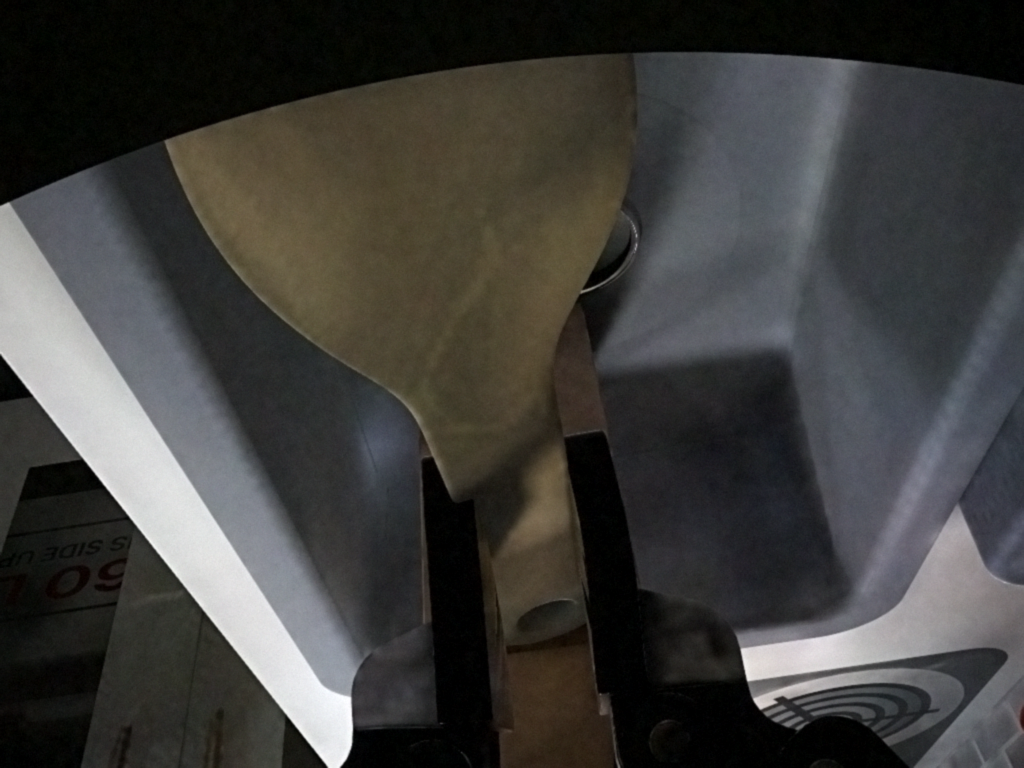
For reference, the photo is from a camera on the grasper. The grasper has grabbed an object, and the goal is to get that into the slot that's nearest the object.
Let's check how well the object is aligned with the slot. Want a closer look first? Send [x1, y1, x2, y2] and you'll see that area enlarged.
[280, 188, 860, 768]
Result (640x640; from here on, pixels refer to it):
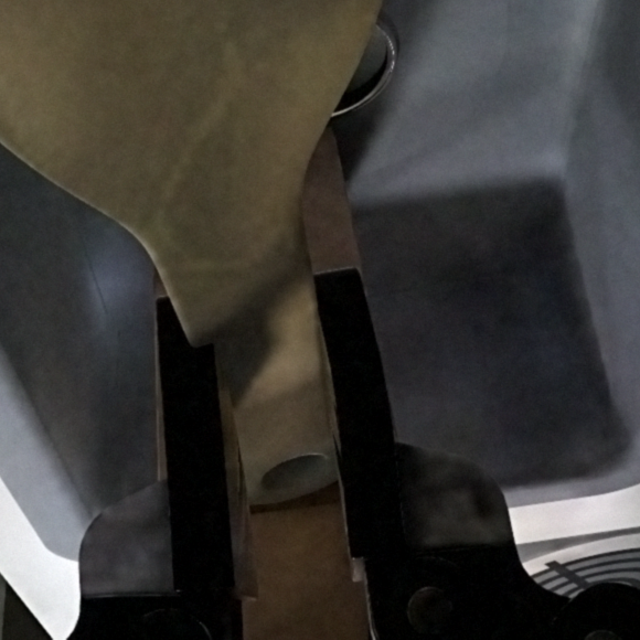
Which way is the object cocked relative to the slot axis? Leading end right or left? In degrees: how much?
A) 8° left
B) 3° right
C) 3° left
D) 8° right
B
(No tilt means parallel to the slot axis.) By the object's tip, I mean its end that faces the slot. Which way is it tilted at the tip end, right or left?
right
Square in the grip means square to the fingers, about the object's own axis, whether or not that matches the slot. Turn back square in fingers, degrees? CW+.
+10°
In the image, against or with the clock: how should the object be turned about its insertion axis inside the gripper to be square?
with the clock
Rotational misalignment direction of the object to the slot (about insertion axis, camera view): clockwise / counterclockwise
counterclockwise
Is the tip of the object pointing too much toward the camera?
No
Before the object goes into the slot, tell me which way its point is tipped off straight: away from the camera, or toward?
Away
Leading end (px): (295, 473)
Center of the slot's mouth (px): (278, 483)
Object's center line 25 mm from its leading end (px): (282, 425)
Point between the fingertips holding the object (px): (258, 310)
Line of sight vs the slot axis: 25°
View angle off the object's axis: 19°
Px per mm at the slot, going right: 5.0
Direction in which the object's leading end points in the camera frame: [0.12, 0.56, 0.82]
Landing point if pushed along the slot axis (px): (296, 481)
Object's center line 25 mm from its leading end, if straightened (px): (287, 410)
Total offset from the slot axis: 3.6 mm
